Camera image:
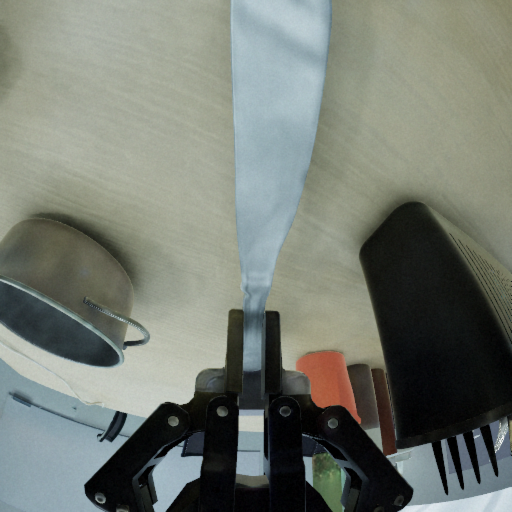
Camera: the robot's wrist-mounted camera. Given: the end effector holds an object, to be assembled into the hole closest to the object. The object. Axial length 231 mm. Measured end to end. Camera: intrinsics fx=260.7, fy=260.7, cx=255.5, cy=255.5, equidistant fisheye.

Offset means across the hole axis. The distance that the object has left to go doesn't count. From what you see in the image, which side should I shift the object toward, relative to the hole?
The right

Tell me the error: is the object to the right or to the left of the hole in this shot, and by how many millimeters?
To the left, 5 millimeters

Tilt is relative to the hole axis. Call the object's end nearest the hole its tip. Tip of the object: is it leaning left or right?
Right.
